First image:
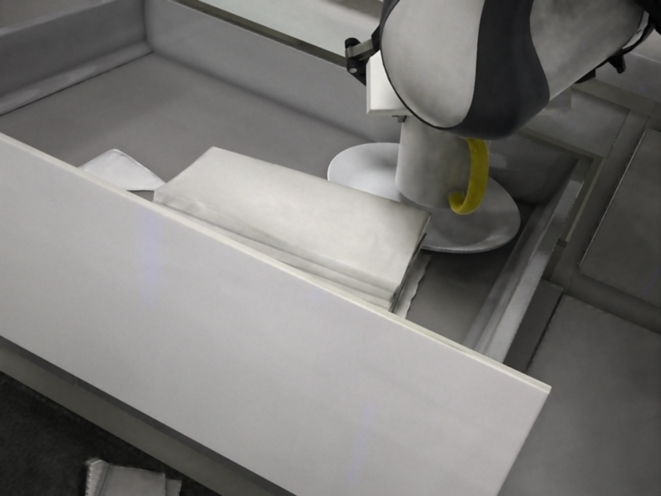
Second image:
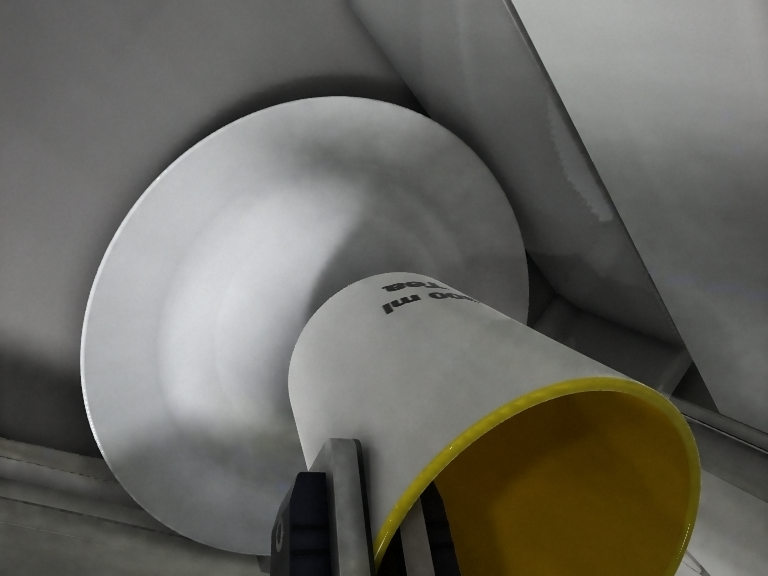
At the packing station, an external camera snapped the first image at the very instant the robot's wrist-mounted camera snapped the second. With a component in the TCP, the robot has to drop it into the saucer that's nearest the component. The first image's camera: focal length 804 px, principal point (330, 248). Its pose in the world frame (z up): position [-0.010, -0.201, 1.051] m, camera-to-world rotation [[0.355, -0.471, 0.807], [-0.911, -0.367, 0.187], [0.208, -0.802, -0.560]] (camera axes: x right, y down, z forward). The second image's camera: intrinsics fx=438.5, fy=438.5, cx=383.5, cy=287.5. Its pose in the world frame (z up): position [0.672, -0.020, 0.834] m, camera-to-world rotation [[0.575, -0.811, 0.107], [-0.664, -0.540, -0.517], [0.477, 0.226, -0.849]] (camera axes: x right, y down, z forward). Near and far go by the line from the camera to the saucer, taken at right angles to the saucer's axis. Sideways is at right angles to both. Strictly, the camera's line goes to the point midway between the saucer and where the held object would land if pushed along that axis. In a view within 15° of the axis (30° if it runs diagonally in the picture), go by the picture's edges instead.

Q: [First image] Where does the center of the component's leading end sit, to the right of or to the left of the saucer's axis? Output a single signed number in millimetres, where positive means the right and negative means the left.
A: 9
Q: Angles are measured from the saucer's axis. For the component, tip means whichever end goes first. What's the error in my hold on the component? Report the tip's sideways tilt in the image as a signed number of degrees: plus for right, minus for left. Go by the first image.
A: 7°
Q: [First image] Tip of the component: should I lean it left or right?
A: Left.
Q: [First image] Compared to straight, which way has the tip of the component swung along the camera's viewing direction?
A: Away from the camera
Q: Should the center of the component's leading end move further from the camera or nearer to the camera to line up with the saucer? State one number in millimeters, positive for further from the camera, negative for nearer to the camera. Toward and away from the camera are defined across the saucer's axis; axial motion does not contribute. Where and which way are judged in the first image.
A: 2
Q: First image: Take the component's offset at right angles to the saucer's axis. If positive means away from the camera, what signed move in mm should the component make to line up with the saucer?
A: +2 mm
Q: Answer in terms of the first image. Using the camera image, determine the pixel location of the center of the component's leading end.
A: (437, 185)
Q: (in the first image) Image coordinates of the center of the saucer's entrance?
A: (424, 192)
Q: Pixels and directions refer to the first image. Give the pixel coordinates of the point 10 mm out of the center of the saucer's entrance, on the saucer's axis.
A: (427, 183)
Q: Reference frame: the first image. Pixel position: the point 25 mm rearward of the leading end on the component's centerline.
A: (441, 162)
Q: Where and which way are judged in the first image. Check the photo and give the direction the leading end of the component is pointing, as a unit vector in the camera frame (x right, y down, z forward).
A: [-0.06, 0.78, 0.62]
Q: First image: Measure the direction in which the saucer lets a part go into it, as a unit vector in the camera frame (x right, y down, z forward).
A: [-0.21, 0.80, 0.56]
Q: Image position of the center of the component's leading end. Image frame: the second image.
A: (389, 369)
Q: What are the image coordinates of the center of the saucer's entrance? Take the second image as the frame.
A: (361, 345)
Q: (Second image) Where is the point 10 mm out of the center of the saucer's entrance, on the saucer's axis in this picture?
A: (372, 354)
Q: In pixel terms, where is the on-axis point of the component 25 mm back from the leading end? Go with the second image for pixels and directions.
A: (414, 399)
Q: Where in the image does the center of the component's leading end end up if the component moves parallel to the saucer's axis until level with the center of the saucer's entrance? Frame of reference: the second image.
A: (375, 358)
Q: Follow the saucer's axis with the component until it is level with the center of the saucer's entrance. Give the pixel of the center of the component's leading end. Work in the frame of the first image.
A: (433, 196)
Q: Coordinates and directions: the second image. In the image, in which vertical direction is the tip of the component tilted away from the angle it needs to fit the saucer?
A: Up
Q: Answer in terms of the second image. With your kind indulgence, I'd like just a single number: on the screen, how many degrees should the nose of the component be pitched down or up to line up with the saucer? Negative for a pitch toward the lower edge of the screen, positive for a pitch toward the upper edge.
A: -7°
